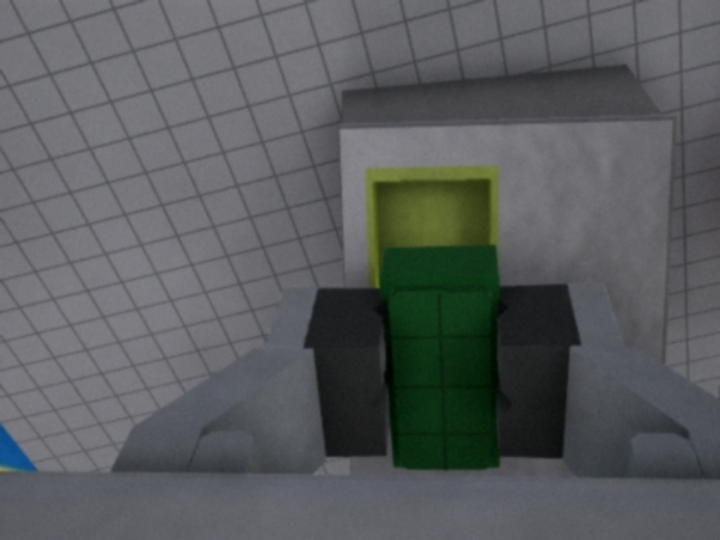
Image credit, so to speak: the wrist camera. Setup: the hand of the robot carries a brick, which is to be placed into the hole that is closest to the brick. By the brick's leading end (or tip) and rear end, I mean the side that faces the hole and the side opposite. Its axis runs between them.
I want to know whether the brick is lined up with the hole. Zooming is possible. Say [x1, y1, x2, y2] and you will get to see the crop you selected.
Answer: [240, 50, 640, 450]
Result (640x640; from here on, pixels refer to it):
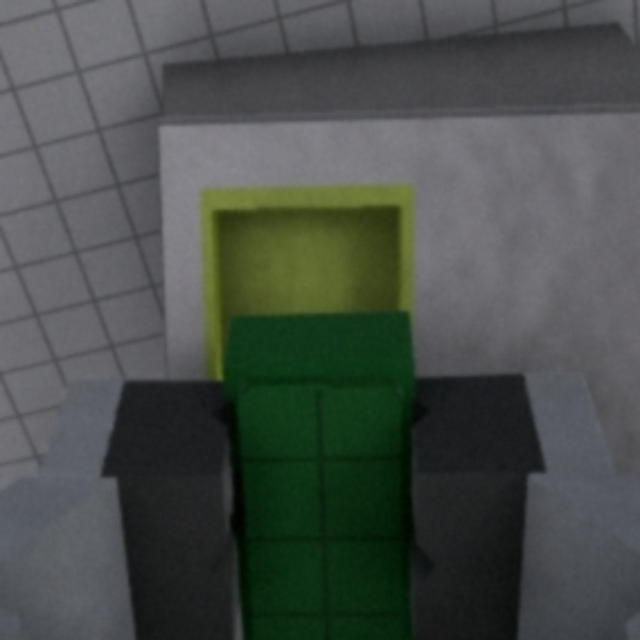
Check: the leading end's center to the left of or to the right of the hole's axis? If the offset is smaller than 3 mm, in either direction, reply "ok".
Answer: ok
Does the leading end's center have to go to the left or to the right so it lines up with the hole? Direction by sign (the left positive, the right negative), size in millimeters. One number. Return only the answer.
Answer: 1.8
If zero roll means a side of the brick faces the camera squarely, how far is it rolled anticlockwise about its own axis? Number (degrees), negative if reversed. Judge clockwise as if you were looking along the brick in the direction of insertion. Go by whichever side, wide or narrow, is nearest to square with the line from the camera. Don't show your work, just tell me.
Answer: 3
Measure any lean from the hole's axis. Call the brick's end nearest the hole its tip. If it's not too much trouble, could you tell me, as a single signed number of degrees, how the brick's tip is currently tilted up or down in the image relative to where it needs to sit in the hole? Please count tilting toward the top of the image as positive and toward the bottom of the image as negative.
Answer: +15°
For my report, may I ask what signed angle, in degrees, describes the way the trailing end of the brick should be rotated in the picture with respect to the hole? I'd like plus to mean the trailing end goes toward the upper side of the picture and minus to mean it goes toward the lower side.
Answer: +15°
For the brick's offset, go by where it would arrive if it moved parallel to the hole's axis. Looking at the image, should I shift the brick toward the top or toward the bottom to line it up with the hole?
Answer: Shift it toward the top of the image.
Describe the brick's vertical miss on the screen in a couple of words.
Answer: Too far down
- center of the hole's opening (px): [308, 375]
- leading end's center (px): [325, 467]
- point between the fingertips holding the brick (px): [323, 434]
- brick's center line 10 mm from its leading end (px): [324, 528]
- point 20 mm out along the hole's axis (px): [305, 426]
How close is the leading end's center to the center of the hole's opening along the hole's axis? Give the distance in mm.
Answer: Hard to tell from nearly end-on: roughly 9 to 25 mm. A side view would settle it.
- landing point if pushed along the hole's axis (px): [325, 418]
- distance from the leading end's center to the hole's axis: 4.9 mm
